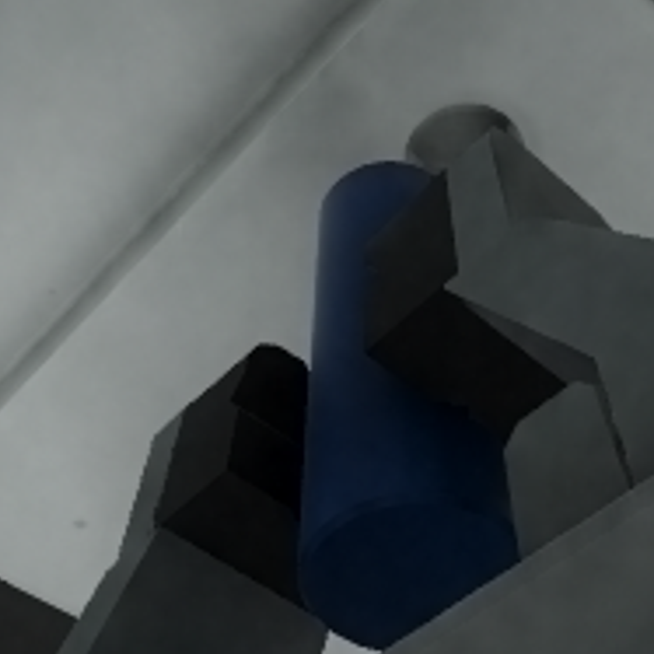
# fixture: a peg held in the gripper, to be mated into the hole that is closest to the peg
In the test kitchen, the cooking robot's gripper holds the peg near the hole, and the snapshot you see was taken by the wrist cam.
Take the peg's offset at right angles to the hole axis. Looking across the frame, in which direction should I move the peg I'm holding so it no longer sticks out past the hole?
To the right.
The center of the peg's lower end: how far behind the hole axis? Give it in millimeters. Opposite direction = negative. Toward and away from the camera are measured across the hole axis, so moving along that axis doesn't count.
-4.5
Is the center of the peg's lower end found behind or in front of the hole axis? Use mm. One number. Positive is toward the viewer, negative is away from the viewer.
+4.5
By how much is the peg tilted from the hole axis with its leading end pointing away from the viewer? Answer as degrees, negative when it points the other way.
+0.5
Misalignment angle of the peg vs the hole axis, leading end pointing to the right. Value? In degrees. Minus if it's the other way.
-0.1
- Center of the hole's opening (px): x=465, y=160
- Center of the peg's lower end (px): x=387, y=221
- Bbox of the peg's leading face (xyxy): [319, 159, 456, 278]
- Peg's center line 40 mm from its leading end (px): x=406, y=478
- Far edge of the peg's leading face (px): x=398, y=278
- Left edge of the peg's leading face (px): x=319, y=232
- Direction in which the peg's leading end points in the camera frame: [-0.01, -0.47, 0.88]
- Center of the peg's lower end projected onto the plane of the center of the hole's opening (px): x=382, y=144
